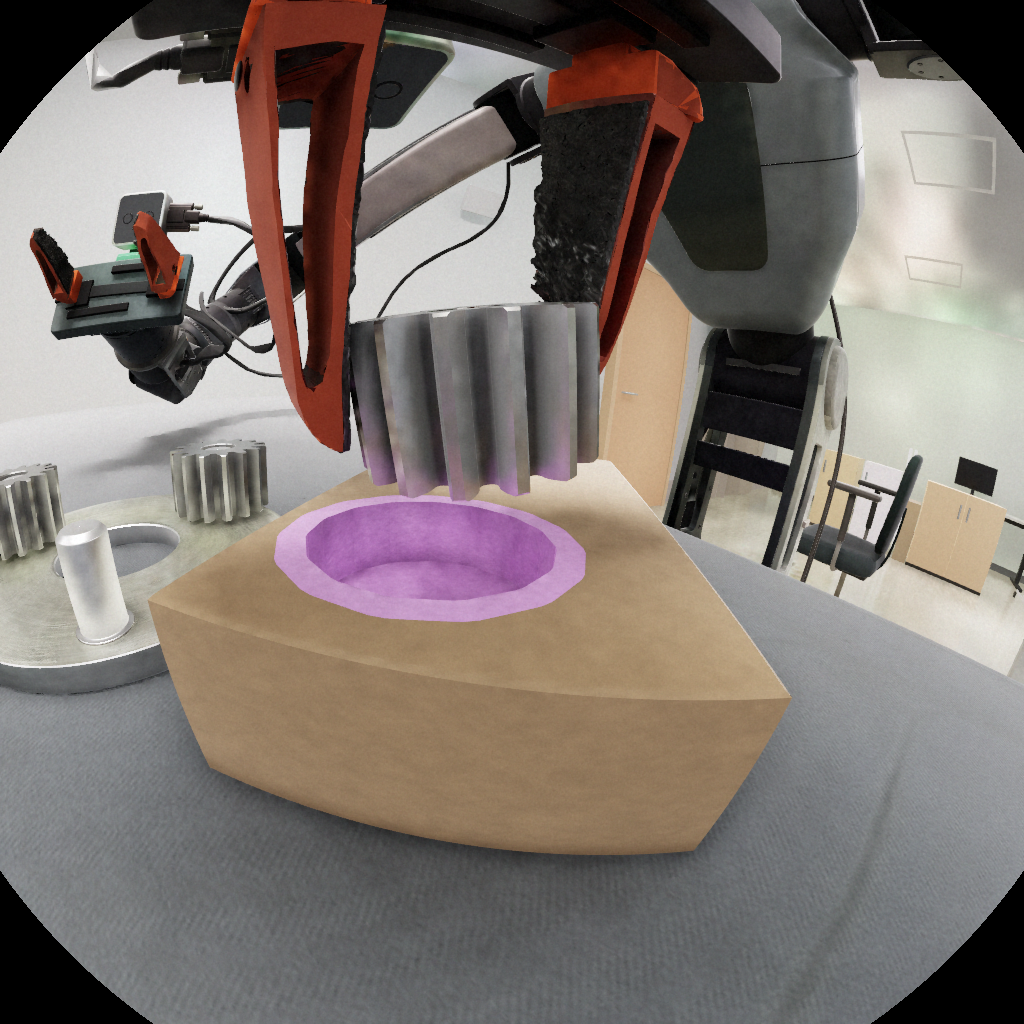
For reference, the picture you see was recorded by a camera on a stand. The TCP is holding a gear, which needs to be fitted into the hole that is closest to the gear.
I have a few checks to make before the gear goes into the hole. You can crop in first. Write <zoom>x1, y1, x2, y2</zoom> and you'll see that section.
<zoom>160, 130, 760, 730</zoom>
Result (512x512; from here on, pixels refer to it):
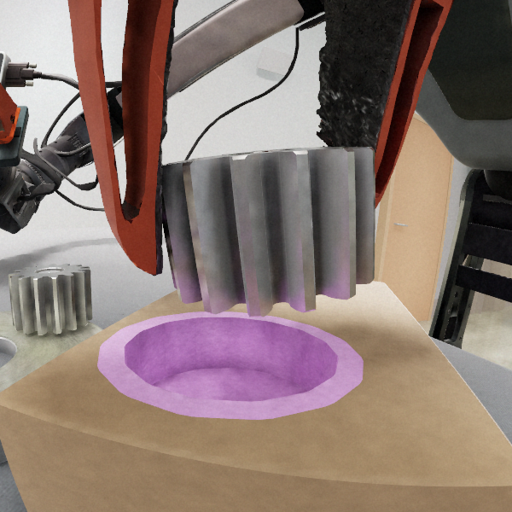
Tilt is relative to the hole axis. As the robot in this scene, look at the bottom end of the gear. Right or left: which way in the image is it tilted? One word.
right
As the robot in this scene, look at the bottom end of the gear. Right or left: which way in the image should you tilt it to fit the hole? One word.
left
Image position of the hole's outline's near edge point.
(221, 401)
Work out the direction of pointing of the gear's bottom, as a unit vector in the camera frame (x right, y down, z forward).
[0.06, 0.88, 0.48]
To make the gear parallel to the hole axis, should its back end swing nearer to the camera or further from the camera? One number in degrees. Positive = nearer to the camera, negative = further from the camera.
-10
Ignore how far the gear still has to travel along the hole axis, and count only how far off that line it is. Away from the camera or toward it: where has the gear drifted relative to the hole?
Away from it
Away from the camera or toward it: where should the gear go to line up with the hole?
Toward it
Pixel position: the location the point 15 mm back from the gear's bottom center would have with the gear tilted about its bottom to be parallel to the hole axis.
(281, 201)
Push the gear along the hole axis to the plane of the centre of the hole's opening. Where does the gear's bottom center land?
(268, 345)
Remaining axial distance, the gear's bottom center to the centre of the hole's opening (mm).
16.4 mm
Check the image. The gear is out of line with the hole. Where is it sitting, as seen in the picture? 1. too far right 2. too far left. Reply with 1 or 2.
1
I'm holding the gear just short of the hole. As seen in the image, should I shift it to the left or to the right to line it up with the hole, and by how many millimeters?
To the left, 8.0 mm
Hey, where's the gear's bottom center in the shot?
(274, 272)
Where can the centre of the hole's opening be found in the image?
(231, 348)
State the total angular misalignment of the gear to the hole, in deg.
15
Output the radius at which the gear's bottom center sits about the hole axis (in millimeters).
8.6
